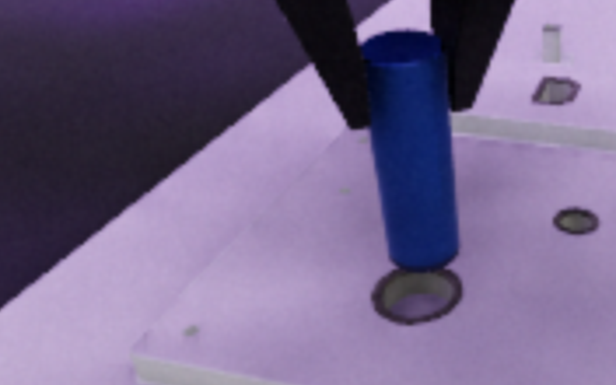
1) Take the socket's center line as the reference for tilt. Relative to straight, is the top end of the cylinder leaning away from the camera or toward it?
It leans 3 degrees toward the camera.

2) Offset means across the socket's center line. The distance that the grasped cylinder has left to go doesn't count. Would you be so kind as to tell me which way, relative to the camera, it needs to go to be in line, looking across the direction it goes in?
Away from the camera

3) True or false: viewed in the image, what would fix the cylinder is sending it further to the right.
False

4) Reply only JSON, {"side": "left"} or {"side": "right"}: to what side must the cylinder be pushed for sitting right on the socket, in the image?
{"side": "left"}

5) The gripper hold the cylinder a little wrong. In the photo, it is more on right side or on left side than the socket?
Right side
